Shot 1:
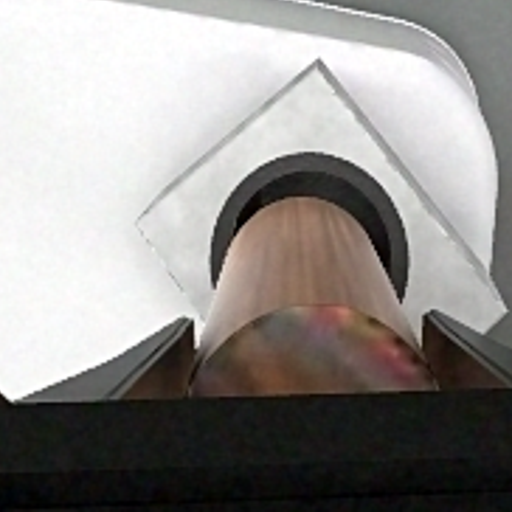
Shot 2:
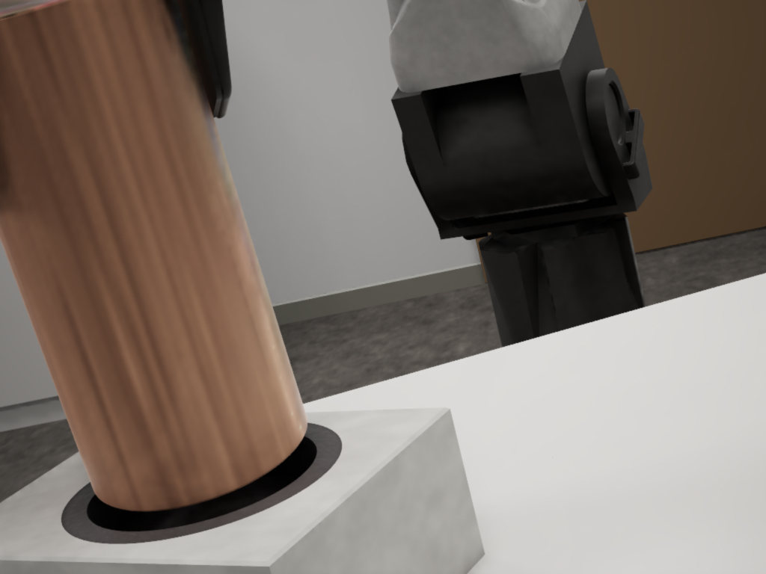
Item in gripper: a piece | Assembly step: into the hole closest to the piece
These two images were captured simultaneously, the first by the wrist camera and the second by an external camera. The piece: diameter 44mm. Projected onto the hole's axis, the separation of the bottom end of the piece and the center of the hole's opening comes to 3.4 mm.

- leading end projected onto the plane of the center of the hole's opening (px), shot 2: [205, 467]
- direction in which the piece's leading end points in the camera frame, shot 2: [0.25, 0.90, 0.36]
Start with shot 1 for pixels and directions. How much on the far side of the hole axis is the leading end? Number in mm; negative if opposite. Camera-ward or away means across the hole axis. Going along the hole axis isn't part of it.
5.7
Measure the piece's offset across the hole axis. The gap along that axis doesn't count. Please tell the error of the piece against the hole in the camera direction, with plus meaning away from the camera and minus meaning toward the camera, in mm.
+5.7 mm
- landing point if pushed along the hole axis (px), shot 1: [301, 279]
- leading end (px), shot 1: [301, 284]
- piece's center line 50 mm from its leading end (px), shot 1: [305, 355]
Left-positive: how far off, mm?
1.4 mm
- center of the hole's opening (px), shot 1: [309, 258]
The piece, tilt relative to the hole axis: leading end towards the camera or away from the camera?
away
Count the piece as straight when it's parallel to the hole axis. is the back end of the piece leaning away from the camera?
no
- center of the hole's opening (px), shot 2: [202, 478]
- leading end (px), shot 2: [200, 451]
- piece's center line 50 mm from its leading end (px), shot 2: [121, 220]
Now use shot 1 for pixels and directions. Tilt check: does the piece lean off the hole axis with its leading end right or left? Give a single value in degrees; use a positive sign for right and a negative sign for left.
-3
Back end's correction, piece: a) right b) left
b
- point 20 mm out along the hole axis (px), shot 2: [175, 383]
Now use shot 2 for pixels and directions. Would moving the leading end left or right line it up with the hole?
left
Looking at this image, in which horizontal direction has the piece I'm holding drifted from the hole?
To the right.
